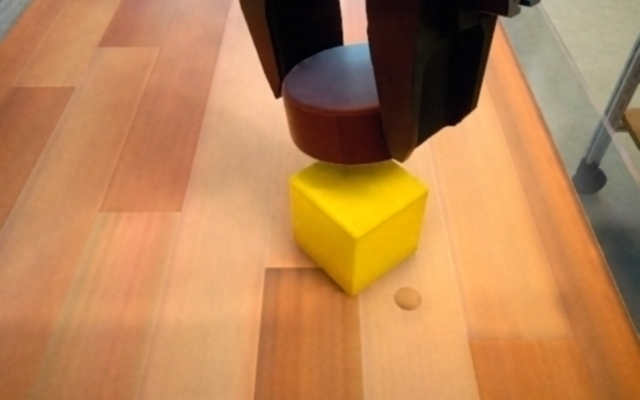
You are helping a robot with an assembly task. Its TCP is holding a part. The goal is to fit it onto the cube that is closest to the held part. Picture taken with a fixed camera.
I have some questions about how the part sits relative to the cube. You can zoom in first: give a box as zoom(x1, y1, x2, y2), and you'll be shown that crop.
zoom(210, 0, 510, 300)
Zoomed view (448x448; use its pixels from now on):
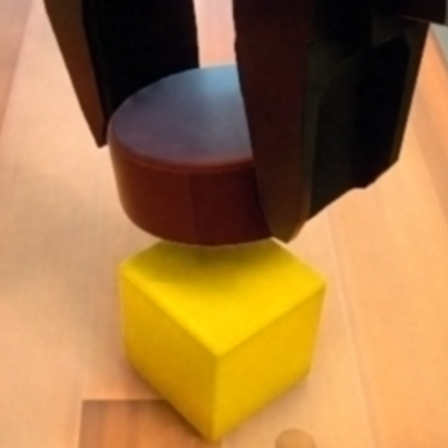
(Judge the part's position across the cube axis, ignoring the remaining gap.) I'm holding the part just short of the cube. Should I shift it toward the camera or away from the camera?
I should shift it toward the camera.
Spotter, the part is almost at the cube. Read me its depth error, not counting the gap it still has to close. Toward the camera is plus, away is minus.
-12.6 mm
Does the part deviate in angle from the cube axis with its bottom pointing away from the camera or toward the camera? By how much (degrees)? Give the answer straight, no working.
7° toward
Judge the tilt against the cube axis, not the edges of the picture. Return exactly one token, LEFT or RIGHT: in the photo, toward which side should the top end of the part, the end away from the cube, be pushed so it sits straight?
RIGHT
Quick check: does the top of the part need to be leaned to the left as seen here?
No.
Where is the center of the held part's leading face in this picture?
(228, 187)
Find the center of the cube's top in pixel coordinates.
(221, 271)
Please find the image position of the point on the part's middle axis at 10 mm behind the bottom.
(223, 141)
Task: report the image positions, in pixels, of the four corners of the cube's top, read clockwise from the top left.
(115, 263), (226, 202), (330, 279), (216, 354)
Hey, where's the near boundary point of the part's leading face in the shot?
(222, 251)
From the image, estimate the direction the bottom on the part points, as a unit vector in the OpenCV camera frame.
[0.14, 0.77, 0.62]
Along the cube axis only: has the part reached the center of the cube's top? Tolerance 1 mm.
No
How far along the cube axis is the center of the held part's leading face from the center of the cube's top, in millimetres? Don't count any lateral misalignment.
10.4 mm
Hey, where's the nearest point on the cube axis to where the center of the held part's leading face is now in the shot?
(223, 231)
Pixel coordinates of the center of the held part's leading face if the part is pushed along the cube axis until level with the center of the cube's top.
(226, 227)
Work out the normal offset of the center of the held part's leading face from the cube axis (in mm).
12.6
